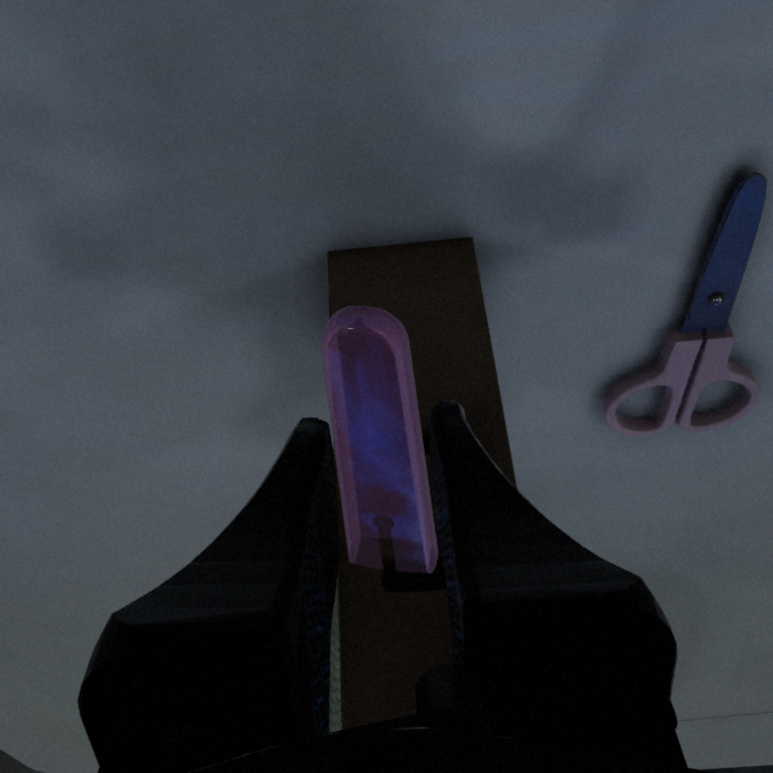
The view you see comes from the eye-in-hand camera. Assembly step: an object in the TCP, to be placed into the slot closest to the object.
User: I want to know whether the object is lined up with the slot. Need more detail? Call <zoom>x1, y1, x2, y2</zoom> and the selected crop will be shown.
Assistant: <zoom>220, 370, 570, 720</zoom>
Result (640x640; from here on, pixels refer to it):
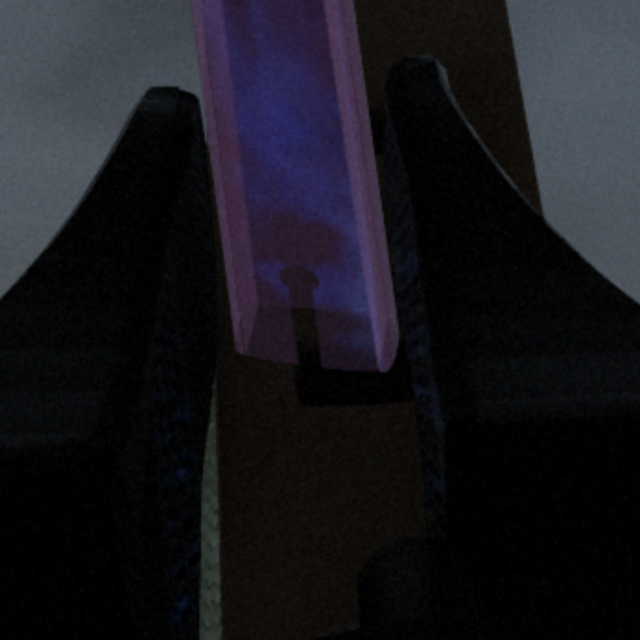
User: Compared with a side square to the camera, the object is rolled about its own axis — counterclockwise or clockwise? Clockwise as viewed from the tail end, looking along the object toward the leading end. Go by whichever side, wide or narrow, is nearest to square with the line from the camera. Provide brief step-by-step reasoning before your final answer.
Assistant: Across its leading end, its midline runs from (238,328) to (397,347)
Square to the camera, that would run from (236,348) to (397,327)
So it's rolled about 17° clockwise
So: clockwise
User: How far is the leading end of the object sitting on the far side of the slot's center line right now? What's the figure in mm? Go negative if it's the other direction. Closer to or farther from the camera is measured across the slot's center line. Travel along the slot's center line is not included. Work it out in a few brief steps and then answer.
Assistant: Leading end at (316,337), slot at (383,364)
Gap along the axis ≈ 2.5 mm
Pushed straight in, it lands at (318,347)
Its miss has a component of 24.0 px away from the camera
Scale that way ≈ 7.83 px/mm
Offset = 24.0 / 7.83 = 3.1 mm
So: 3.1
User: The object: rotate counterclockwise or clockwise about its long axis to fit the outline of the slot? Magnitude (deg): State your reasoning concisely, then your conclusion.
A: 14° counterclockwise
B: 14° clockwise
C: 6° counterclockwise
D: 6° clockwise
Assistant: Across its leading end, its midline runs from (238,328) to (397,347)
Matched to the slot, that would run from (236,345) to (397,330)
So it's rolled about 14° clockwise
So: A
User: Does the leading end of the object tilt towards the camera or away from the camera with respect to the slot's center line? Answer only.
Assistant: towards
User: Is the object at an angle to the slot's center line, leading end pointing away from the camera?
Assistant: no
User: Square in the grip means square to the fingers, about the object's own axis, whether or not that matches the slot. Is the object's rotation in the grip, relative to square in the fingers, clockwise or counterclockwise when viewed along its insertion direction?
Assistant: Clockwise
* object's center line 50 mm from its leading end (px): (278,45)
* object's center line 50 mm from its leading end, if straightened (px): (278,89)
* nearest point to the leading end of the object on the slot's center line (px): (382,354)
